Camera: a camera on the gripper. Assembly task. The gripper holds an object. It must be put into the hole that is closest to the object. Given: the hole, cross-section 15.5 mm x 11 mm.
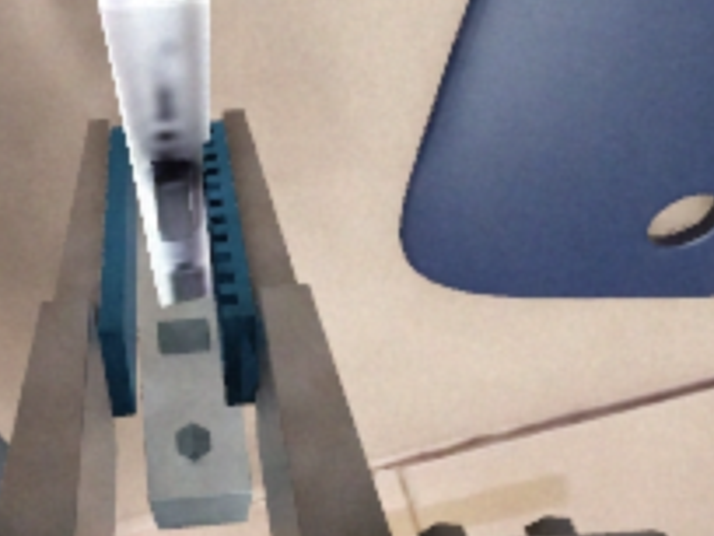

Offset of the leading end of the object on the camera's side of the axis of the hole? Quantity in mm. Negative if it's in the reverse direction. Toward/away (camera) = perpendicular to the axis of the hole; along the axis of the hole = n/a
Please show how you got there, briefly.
Leading end at [182, 287], hole at [183, 336]
Gap along the axis ≈ 31.2 mm
Pushed straight in, it lands at [186, 333]
Its miss has a component of 2.3 px further from the camera
Scale that way ≈ 3.1 px/mm
Offset = 2.3 / 3.1 = 0.7 mm
Answer: -0.7

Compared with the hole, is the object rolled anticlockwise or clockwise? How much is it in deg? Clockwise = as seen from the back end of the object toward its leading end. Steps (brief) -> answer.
Across its leading end, its midline runs from [157, 291] to [207, 282]
Matched to the hole, that would run from [157, 289] to [207, 284]
So it's rolled about 6° anticlockwise
Answer: Anticlockwise, 6 degrees

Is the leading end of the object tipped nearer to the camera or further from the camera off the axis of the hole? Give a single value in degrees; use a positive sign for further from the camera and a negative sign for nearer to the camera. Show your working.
If it were straight, the object would be seen about 27° from end-on
It's seen about 17° from end-on
Its back end leans 27 - 17 = 10° nearer to the camera, so its leading end points further from the camera
Answer: 10

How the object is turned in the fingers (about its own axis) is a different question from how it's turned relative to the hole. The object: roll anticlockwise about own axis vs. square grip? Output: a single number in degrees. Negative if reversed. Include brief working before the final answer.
Across its leading end, its midline runs from [157, 291] to [207, 282]
Square in the fingers, that would run from [157, 288] to [207, 285]
So it's rolled about 7° anticlockwise
Answer: 7

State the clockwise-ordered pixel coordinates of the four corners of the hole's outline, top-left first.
[156, 321], [207, 317], [211, 351], [159, 355]

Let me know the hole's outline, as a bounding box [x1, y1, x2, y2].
[156, 317, 211, 355]

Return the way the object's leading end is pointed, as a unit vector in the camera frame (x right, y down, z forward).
[0.04, 0.34, 0.94]

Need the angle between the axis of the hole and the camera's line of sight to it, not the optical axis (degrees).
23 degrees

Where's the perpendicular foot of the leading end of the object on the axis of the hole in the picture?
[180, 289]
